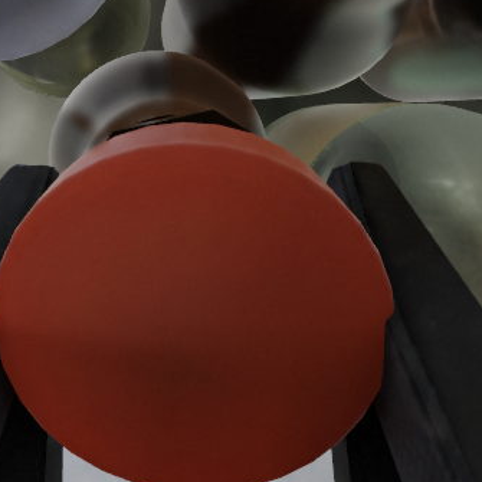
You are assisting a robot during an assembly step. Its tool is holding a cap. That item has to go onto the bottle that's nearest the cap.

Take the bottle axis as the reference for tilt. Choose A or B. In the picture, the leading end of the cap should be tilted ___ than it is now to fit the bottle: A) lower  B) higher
A
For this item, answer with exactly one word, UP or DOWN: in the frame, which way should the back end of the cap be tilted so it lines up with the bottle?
UP
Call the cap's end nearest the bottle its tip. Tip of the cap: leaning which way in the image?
Right
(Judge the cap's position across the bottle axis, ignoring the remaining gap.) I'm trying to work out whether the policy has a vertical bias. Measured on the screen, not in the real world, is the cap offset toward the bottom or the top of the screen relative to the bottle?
Bottom
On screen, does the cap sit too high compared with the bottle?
No
